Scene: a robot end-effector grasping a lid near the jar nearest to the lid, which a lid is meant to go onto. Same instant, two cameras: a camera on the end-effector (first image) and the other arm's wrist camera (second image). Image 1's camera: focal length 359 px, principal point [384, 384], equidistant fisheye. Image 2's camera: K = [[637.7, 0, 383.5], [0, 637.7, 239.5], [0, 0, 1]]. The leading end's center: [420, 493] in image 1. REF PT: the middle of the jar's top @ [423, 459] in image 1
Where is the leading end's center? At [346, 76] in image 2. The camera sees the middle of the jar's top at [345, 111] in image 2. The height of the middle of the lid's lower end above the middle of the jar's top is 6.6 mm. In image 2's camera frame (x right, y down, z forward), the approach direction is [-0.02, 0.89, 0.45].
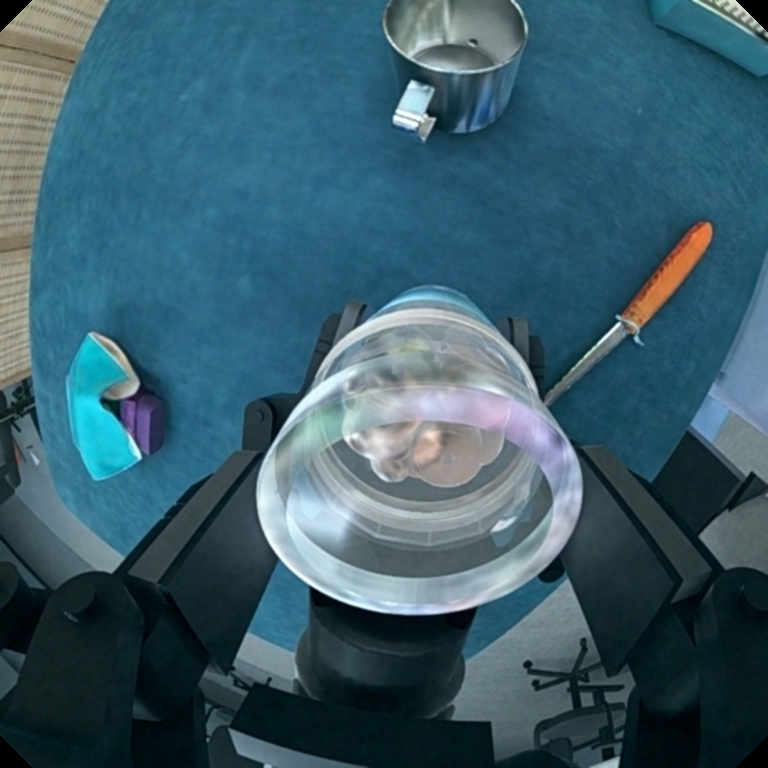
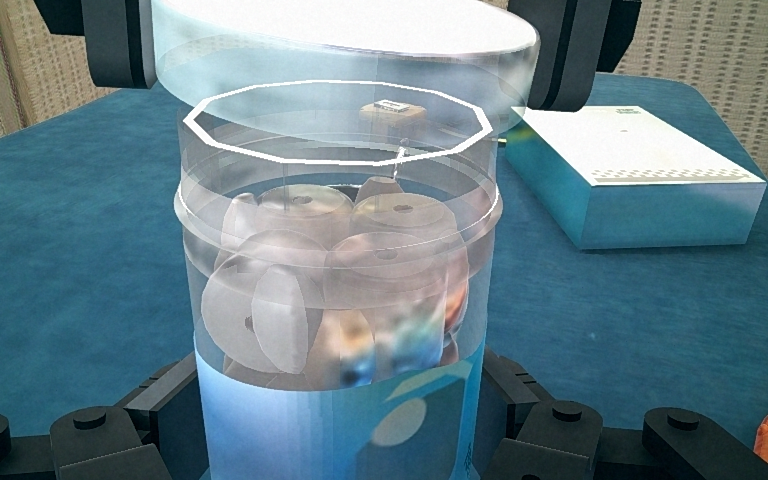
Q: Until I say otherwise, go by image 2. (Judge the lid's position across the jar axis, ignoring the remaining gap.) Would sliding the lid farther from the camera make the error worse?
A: No
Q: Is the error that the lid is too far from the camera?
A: No
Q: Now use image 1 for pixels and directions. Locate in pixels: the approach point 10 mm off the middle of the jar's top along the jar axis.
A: [419, 490]
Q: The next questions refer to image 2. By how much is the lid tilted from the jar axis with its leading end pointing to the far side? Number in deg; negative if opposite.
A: 3.5
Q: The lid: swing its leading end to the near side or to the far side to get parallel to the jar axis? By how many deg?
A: 3.5° to the near side
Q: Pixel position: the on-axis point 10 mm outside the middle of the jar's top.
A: [344, 49]
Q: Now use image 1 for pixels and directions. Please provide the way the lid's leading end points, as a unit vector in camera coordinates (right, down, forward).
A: [0.06, -0.41, 0.91]
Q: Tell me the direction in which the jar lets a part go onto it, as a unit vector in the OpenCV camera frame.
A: [0.16, -0.35, 0.93]
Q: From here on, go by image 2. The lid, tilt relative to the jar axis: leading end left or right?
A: left
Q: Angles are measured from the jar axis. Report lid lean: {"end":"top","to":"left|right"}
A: {"end":"top","to":"right"}
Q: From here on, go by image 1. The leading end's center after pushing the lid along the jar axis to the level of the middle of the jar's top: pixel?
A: [422, 474]
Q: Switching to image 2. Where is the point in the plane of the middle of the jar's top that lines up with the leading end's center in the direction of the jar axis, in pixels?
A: [346, 117]
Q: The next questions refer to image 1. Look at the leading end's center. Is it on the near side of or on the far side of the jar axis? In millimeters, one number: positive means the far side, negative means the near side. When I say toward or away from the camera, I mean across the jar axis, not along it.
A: 3
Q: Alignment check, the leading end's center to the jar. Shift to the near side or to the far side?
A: near side
